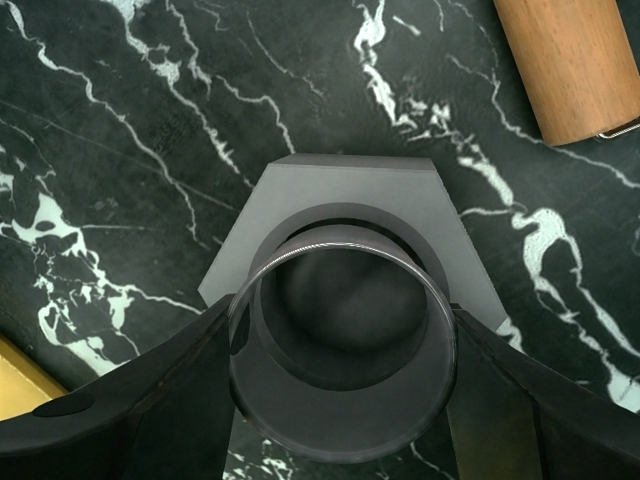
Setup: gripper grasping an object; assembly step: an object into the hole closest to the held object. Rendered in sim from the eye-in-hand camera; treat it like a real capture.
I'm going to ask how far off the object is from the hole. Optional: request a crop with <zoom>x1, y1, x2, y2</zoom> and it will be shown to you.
<zoom>210, 80, 570, 440</zoom>
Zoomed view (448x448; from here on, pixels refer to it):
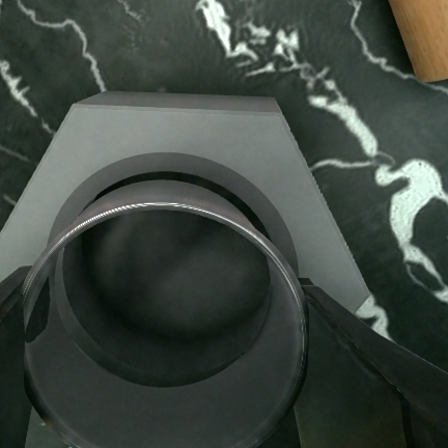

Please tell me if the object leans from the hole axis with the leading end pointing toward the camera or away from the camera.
away

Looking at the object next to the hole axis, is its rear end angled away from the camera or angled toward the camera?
toward

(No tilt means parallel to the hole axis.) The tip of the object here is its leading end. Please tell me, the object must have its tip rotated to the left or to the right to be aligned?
To the right.

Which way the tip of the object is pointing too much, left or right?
It points too much to the left.

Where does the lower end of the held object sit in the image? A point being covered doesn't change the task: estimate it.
[161, 287]

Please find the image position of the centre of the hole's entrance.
[167, 277]

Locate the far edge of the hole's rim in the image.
[137, 368]

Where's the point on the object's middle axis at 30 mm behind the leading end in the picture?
[160, 335]

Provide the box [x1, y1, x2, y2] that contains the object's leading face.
[53, 180, 272, 388]

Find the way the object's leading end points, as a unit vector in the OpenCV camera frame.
[0.05, -0.19, 0.98]

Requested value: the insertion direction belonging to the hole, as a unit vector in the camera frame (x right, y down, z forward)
[0.17, -0.26, 0.95]

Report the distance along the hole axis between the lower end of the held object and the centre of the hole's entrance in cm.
0.8 cm

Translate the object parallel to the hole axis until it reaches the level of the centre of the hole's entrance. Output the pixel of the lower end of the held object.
[165, 276]
